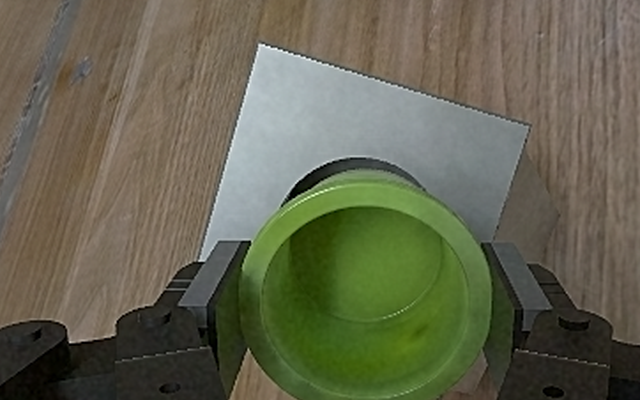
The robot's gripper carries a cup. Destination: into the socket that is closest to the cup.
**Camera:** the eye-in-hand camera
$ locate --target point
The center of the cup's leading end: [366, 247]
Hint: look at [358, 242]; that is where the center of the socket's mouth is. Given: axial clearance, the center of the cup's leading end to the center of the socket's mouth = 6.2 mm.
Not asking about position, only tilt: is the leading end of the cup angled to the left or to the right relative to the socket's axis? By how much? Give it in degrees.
1° right
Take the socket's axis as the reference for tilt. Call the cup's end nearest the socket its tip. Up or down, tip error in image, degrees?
Up 9°
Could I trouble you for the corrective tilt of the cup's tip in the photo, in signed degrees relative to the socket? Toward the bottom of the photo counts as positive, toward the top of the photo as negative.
+9°
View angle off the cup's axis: 20°
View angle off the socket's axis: 10°
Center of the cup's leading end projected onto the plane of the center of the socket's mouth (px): [365, 242]
